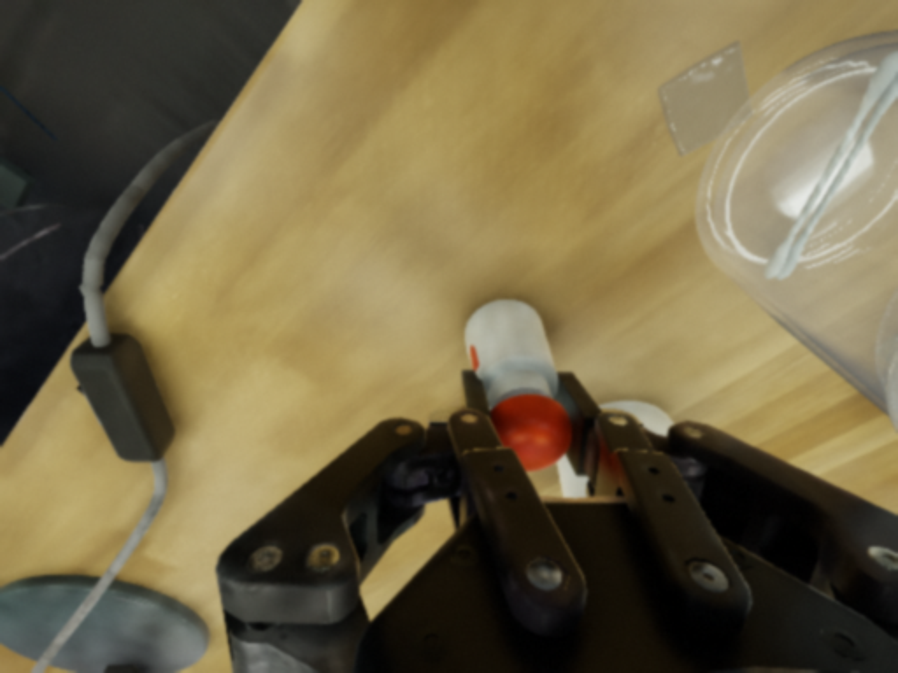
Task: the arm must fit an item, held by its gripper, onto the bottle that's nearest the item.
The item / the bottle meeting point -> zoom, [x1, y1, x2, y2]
[440, 340, 620, 520]
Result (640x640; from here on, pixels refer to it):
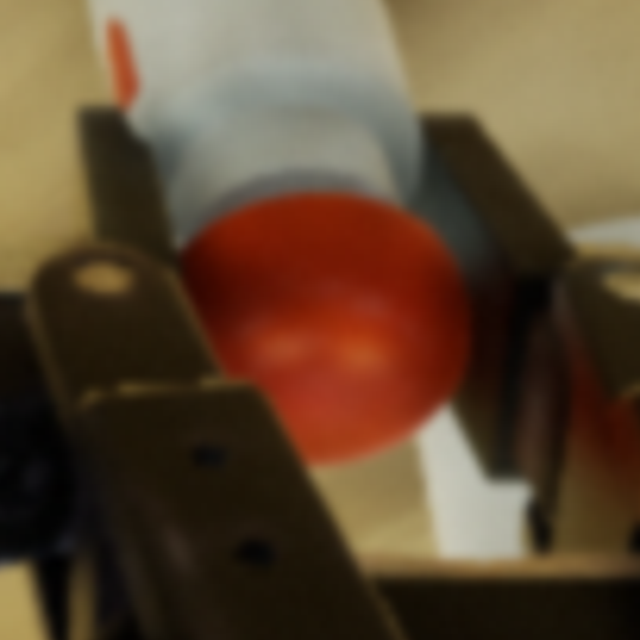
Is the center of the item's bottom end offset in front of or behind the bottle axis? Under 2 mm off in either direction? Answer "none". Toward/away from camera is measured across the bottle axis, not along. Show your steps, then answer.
Leading end at (304, 306), bottle at (294, 253)
Gap along the axis ≈ 4.0 mm
Pushed straight on, it lands at (297, 276)
Its miss has a component of 23.2 px away from the viewer
Scale that way ≈ 7.33 px/mm
Offset = 23.2 / 7.33 = 3.2 mm
Answer: behind
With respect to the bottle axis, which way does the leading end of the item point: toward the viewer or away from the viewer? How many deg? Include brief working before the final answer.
Leading end at (304, 306)
10 mm back along its center line: (322, 384)
If it were straight, that would be at (323, 385)
The difference has a component of 0.8 px toward the viewer
At about 7.43 px/mm, that's 0.8 / 7.43 = 0.1 mm
Its rear end leans asin(0.1 / 10) = 1° that way, so its leading end points away from the viewer
Answer: 1 degree away
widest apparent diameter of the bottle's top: 229 px
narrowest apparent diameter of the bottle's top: 163 px
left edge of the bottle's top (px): (183, 277)
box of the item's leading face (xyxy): [149, 188, 459, 411]
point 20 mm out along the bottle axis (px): (334, 413)
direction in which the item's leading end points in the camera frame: [-0.02, -0.55, 0.84]
